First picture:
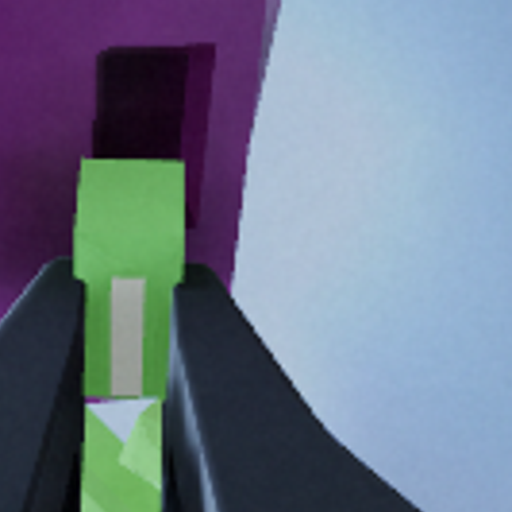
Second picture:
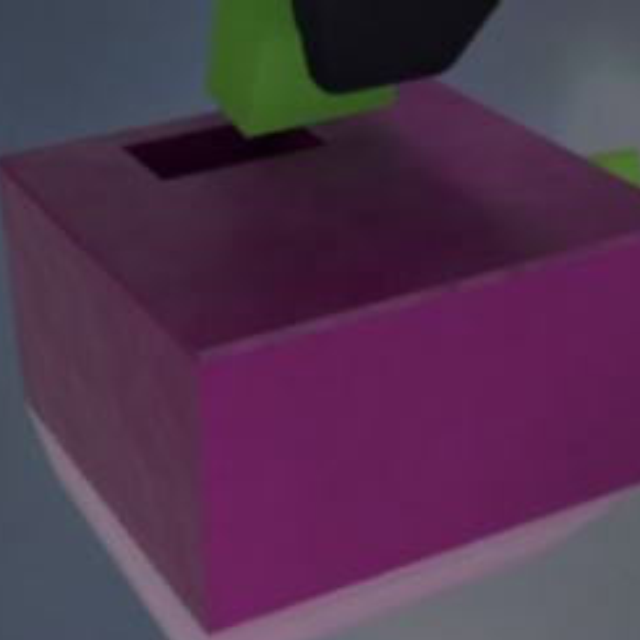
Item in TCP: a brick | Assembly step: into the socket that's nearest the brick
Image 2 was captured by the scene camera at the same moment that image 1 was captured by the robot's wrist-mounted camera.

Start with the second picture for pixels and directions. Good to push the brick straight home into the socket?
Not yet. Swing the brick's tail end 7.5° left and 11.8° to the far side, pivoting on its leading end. Roll it 2.6° clockwise, as seen from its tail end. Shift the brick 7.1 mm left and 1.5 mm to the near side. Then slide it straight in.

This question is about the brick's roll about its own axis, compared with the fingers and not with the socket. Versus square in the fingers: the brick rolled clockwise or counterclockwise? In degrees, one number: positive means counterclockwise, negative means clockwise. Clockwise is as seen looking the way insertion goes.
1.2
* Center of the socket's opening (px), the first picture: (150, 142)
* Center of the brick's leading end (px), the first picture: (130, 243)
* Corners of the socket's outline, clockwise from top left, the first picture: (98, 48), (216, 43), (197, 227), (87, 236)
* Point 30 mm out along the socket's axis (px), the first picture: (255, 386)
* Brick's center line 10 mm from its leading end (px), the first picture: (127, 322)
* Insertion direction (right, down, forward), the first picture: [-0.26, -0.48, 0.84]
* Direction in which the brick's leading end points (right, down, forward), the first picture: [-0.02, -0.50, 0.87]
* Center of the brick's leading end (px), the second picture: (299, 98)
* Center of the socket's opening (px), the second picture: (225, 145)
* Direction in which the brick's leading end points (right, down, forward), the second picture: [-0.11, 0.66, 0.74]
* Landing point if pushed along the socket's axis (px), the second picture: (298, 138)
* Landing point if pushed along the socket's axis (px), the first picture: (120, 215)

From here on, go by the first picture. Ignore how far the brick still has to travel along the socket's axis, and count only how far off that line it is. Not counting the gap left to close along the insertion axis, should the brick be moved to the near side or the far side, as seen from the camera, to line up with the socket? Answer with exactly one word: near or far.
near

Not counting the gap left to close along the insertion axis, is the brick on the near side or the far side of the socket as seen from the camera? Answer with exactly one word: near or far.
far
